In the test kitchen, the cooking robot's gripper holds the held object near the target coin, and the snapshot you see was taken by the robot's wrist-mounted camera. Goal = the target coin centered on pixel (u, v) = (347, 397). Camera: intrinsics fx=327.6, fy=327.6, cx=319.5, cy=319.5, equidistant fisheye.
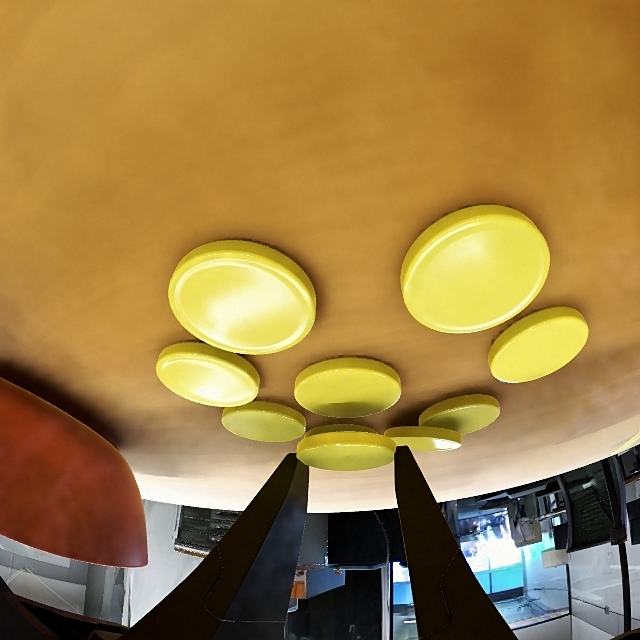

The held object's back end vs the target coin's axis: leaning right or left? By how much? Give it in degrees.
1 degree left
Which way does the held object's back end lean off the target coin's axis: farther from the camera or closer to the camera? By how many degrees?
0 degrees
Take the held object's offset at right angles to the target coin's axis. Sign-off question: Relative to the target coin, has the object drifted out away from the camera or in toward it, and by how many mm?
Out away from the camera, 13.1 mm
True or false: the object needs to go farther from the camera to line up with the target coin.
False
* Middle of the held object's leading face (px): [346, 447]
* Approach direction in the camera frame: [0.02, -0.76, 0.65]
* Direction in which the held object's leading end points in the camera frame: [0.04, -0.77, 0.64]
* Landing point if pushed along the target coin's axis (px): [346, 417]
